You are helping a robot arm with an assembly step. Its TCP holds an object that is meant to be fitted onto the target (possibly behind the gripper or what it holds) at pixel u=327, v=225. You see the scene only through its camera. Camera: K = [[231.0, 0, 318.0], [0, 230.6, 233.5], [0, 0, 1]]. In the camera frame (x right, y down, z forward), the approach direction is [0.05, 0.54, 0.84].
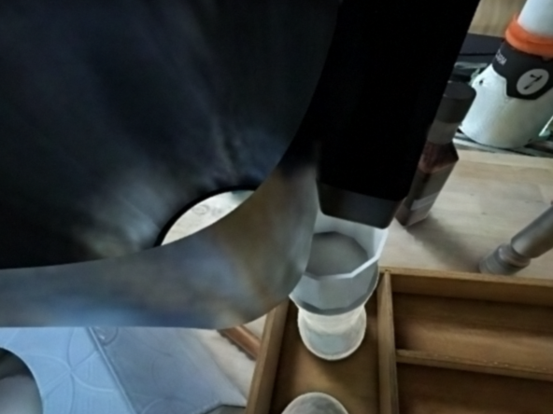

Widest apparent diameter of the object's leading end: 170 px
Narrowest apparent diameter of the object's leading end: 134 px
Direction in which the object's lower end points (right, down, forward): [0.00, 0.51, 0.86]
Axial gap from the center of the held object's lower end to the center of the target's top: 8.5 mm
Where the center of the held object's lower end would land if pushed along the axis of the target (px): (242, 258)
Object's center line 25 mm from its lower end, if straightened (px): (191, 188)

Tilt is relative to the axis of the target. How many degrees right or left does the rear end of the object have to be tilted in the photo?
2° left.

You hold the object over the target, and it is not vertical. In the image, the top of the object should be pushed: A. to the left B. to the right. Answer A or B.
A

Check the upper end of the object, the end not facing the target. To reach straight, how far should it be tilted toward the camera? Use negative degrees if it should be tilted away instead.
-3°

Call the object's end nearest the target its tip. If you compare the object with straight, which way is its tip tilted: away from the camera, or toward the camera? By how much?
Away from the camera, 3 degrees

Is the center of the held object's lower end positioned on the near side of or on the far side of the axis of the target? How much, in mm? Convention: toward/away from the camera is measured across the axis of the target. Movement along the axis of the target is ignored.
2.0 mm to the near side

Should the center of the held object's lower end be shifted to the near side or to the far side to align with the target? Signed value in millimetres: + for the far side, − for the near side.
2.0

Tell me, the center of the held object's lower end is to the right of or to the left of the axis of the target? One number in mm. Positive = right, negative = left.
-31.9
